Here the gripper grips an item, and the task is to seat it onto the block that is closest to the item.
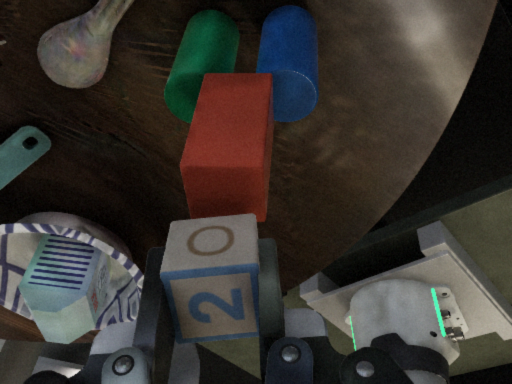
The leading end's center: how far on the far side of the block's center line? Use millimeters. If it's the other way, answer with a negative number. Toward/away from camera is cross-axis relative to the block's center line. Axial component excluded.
+15.9
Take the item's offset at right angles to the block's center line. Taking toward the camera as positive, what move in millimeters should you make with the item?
15.9 mm
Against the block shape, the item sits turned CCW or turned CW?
CCW
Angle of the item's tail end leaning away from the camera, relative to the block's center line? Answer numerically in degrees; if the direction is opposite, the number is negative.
-18
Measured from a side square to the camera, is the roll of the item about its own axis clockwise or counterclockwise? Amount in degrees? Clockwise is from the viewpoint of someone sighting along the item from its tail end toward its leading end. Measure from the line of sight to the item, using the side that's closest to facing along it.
counterclockwise, 10°
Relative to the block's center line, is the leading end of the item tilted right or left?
left
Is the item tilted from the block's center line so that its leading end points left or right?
left
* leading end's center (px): (218, 250)
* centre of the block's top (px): (224, 195)
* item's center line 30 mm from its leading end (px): (215, 306)
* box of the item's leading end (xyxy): [170, 211, 262, 286]
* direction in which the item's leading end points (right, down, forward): [-0.04, -0.48, 0.88]
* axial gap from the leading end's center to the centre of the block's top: 13.0 mm
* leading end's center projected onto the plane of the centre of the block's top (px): (222, 223)
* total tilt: 18°
